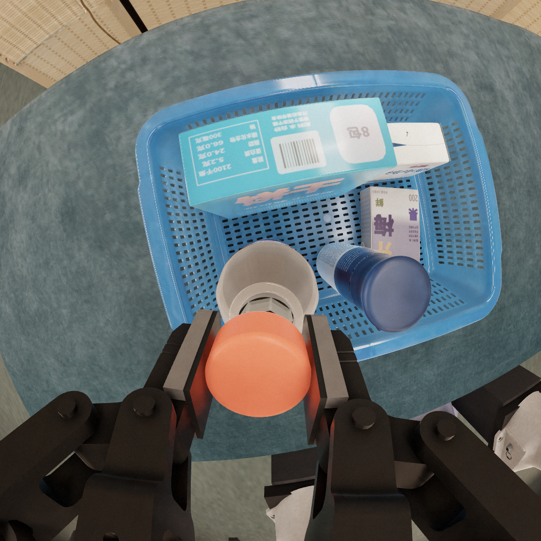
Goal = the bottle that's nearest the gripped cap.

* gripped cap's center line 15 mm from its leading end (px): (258, 378)
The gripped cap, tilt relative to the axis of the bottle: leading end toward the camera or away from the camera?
toward
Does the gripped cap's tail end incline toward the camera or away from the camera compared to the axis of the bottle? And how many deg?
away, 6°
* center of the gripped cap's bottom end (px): (259, 350)
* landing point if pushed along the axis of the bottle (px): (260, 337)
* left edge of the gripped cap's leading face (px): (214, 347)
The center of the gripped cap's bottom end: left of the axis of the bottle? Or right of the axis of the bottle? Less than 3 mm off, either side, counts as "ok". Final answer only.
ok
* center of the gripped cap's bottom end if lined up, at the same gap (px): (264, 351)
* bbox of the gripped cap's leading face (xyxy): [214, 309, 304, 385]
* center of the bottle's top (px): (265, 337)
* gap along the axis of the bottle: 11 mm
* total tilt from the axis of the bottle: 6°
